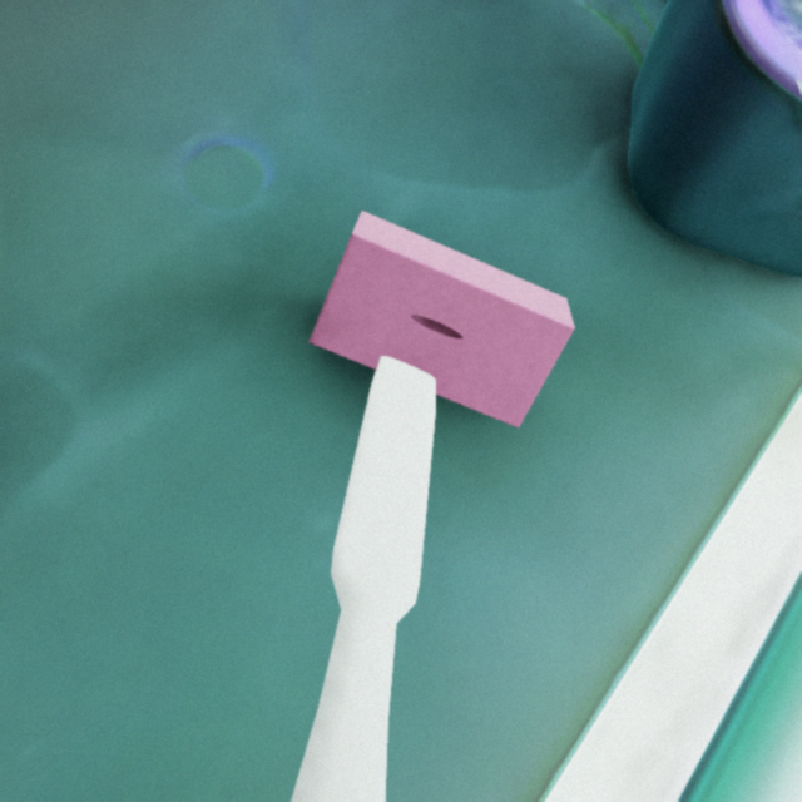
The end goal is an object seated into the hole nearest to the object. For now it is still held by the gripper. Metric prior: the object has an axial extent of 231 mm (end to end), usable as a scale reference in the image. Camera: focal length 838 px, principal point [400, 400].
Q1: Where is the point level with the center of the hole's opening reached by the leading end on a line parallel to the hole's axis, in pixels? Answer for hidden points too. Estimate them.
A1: [417, 308]
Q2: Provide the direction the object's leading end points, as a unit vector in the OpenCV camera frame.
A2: [0.07, -0.44, 0.89]
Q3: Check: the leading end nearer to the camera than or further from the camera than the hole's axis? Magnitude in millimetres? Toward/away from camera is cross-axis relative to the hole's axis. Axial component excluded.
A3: 5 mm nearer
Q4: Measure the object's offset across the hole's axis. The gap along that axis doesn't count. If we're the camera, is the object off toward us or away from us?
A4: toward us
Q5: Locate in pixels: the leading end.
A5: [408, 366]
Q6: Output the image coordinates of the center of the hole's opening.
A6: [436, 326]
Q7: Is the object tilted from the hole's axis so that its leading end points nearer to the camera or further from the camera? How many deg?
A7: 1° further
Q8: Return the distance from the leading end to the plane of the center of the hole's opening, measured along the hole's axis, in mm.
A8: 44
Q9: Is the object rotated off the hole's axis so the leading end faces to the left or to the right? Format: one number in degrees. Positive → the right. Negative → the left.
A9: 0
